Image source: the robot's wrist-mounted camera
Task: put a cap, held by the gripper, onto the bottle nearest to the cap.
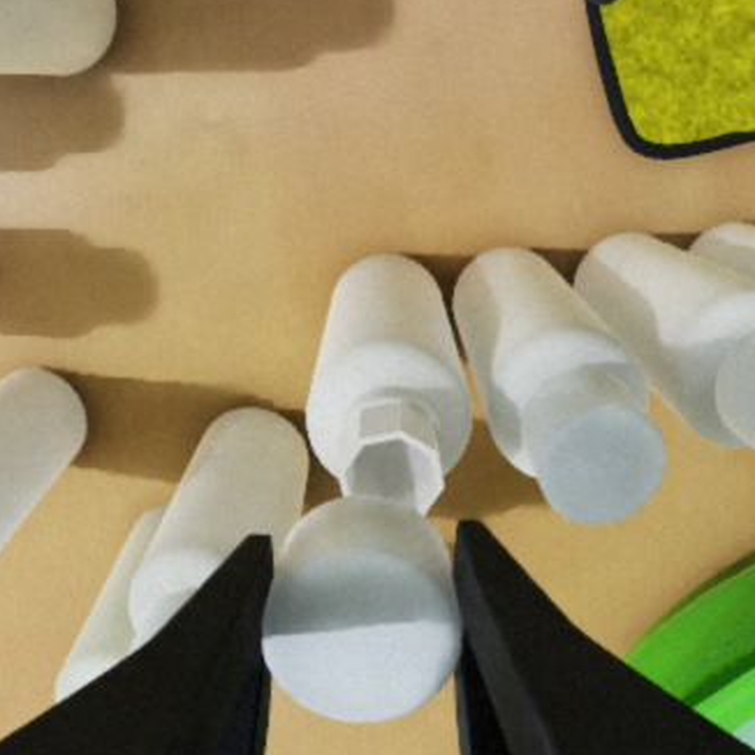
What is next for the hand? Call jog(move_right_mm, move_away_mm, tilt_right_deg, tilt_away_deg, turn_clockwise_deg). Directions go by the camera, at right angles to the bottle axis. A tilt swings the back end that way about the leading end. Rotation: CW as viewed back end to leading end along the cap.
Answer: jog(4.2, 1.7, 0, 10, 0)
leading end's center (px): [364, 574]
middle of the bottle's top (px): [391, 479]
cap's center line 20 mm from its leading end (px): [361, 633]
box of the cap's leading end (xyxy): [277, 493, 451, 649]
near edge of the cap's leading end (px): [364, 493]
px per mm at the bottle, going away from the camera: 4.8
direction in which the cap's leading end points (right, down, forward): [0.01, 0.04, 1.00]
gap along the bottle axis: 35.6 mm
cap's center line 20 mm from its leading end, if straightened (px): [361, 657]
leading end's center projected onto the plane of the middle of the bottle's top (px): [368, 471]
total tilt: 10°
